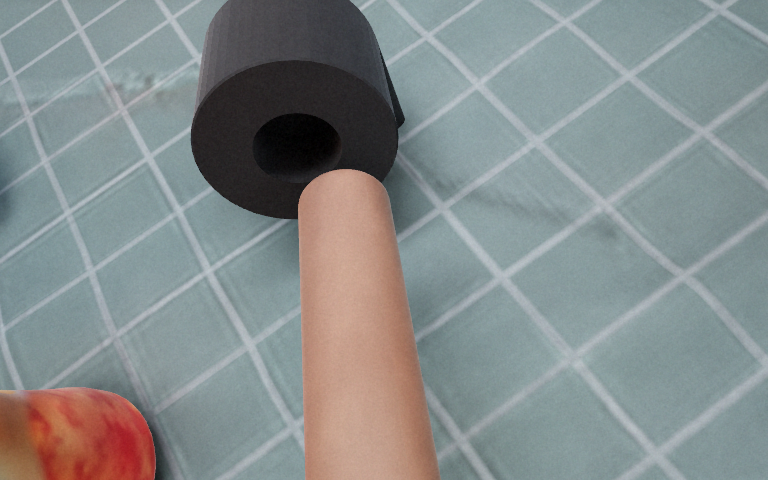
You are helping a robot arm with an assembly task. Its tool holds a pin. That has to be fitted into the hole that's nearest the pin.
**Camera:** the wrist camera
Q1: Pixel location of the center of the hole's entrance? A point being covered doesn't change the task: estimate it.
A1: (297, 150)

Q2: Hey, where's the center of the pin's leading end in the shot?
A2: (343, 198)

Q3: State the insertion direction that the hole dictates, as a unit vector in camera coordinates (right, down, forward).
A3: [-0.13, -0.75, 0.65]

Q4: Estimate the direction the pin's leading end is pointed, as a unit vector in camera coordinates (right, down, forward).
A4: [-0.12, -0.73, 0.68]

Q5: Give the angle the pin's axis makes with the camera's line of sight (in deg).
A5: 42.7 degrees

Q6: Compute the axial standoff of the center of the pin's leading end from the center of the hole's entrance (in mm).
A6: 24.5 mm

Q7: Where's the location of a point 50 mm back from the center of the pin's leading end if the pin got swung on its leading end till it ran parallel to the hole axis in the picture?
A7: (361, 347)

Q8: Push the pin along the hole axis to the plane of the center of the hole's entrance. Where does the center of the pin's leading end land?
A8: (337, 145)

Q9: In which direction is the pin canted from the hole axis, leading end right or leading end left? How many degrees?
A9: right, 0.7 degrees

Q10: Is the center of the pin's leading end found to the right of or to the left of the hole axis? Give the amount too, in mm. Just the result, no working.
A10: right, 12.6 mm

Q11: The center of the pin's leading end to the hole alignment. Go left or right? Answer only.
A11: left

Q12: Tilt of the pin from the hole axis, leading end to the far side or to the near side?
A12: far side

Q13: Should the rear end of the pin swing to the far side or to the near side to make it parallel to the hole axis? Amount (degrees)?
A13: far side, 1.7 degrees

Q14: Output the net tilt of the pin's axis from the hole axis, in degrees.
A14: 1.9 degrees
